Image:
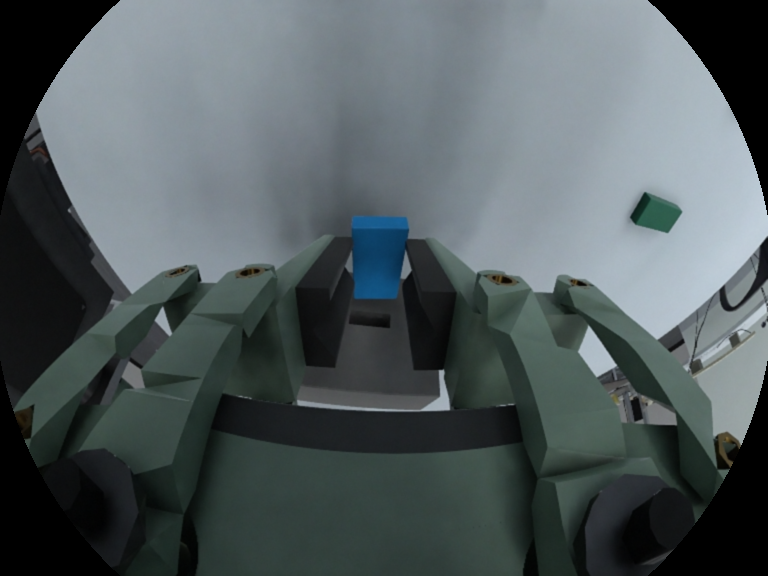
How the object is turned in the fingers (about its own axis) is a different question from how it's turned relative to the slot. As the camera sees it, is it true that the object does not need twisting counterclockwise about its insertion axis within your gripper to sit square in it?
Yes

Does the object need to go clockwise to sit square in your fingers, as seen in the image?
Yes

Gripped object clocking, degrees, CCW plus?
+4°

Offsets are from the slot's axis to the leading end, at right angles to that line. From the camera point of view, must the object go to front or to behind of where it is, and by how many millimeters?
To front, 3.7 mm

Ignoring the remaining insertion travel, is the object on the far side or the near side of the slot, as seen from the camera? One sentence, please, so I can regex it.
It is on the far side.

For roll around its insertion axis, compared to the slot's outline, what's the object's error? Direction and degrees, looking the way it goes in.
Counterclockwise 4°

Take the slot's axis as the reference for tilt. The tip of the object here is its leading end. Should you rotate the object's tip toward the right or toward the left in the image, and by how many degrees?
Toward the left, 5°

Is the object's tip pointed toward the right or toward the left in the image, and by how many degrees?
Toward the right, 5°
